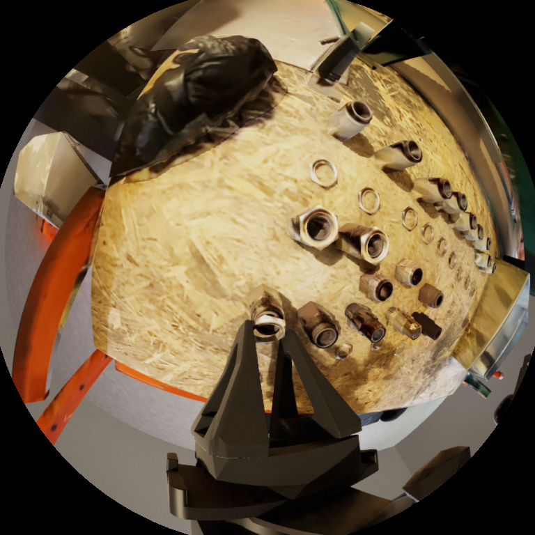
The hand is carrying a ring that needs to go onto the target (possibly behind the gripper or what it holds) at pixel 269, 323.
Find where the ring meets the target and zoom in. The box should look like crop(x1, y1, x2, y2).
crop(220, 260, 320, 360)
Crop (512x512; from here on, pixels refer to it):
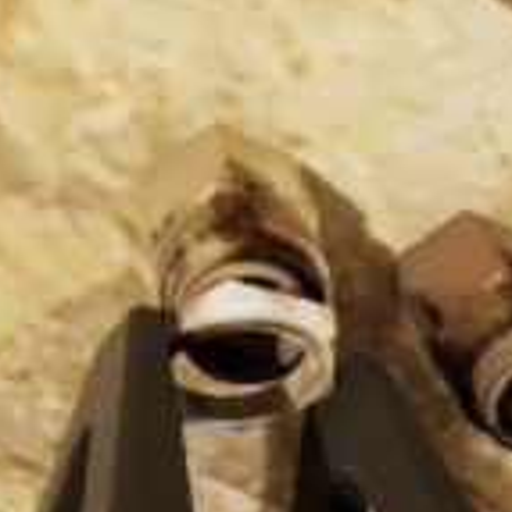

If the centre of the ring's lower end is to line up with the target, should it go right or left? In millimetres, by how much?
Right, 3 mm

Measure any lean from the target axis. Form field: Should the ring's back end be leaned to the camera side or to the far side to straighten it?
The back end should be leaned 19° to the camera side.

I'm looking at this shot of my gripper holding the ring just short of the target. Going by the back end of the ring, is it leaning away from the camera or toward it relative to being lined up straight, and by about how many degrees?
Away from the camera, 19°

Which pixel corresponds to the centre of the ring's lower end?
(234, 353)

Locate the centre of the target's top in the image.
(252, 322)

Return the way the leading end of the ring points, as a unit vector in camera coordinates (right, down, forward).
[-0.12, -0.55, 0.83]
